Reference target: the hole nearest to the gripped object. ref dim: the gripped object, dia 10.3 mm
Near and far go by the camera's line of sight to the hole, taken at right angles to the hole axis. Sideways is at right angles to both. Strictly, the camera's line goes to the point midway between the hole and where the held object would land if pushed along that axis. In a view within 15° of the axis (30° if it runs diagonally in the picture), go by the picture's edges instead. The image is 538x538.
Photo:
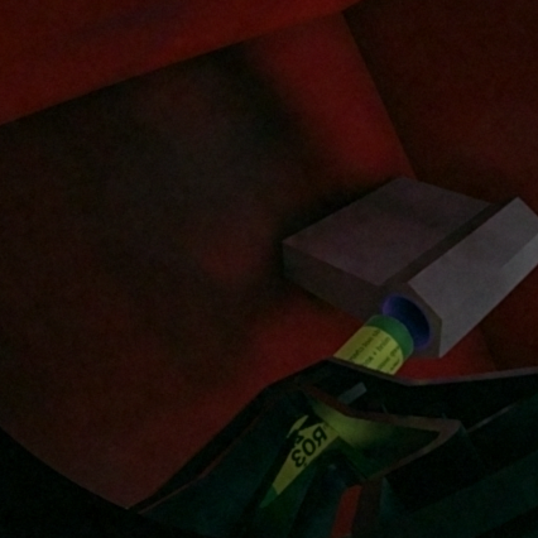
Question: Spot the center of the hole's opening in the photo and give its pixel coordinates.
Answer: (405, 322)
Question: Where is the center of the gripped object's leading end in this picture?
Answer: (394, 331)
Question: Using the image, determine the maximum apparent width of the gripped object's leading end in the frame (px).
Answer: 53 px
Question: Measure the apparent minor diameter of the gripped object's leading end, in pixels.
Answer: 33 px
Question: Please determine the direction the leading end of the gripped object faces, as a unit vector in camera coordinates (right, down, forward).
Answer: [0.59, -0.39, 0.71]
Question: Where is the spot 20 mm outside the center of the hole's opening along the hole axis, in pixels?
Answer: (334, 377)
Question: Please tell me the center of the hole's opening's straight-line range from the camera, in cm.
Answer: 11.8 cm
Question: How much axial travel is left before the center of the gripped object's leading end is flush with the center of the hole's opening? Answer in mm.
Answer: 2.2 mm
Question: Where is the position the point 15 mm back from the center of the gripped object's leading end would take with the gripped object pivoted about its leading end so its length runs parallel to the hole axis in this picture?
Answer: (341, 372)
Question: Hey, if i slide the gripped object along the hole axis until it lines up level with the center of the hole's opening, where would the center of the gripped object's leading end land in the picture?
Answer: (401, 326)
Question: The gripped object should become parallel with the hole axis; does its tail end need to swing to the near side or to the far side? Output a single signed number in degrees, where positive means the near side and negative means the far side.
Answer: 0
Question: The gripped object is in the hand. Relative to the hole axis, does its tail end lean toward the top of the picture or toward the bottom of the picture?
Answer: down
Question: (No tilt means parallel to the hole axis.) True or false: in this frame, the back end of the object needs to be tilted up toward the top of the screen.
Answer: True
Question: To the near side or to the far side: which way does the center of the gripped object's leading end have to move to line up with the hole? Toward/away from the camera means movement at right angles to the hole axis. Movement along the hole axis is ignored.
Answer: near side
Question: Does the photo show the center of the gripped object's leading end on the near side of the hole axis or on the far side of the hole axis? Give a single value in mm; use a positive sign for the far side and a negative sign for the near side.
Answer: 1.8
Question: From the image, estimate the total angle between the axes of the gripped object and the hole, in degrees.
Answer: 7°
